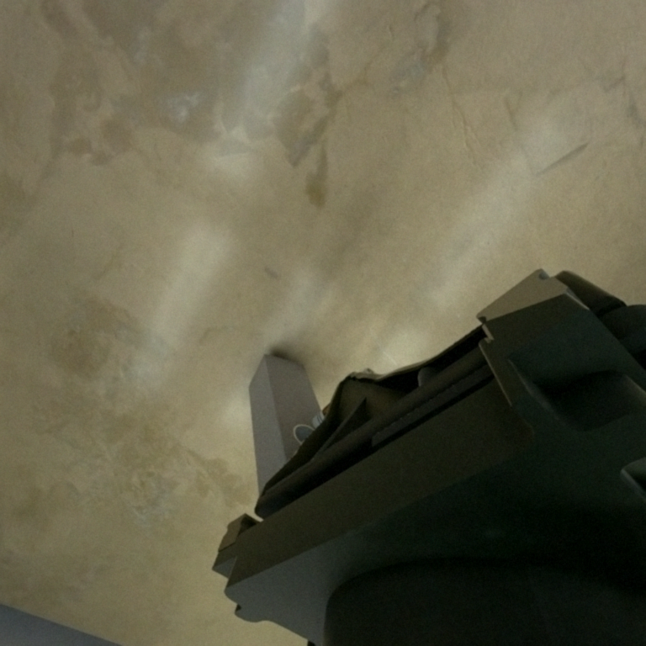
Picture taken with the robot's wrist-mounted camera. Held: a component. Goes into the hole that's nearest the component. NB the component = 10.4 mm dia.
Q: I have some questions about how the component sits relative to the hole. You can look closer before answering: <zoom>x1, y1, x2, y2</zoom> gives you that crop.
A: <zoom>280, 370, 380, 470</zoom>
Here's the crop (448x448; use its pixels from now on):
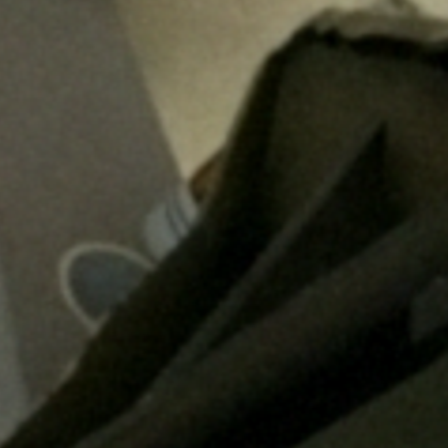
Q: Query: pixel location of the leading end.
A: (174, 251)
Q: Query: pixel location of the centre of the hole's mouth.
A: (122, 294)
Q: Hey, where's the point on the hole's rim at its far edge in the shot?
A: (141, 263)
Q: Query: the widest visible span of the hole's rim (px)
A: 125
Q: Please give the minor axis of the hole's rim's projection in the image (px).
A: 77
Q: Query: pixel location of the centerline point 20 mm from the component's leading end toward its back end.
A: (285, 146)
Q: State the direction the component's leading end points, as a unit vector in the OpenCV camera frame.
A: [-0.65, 0.71, 0.27]
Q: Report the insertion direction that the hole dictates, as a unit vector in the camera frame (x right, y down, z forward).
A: [-0.45, 0.85, 0.29]
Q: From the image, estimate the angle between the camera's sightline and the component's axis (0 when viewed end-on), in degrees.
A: 60
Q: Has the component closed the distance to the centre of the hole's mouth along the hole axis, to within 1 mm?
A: No
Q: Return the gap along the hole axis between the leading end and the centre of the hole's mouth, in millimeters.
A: 5
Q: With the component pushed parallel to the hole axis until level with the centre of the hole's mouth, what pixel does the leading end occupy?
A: (157, 280)
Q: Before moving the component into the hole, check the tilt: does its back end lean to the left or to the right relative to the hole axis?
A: Right
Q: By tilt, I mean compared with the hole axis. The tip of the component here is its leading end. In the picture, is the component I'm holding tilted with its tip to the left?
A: Yes
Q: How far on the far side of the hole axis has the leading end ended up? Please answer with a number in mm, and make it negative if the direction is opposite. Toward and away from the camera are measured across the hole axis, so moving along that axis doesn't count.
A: 6
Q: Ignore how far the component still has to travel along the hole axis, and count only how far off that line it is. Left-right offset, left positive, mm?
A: -3 mm
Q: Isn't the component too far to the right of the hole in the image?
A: Yes
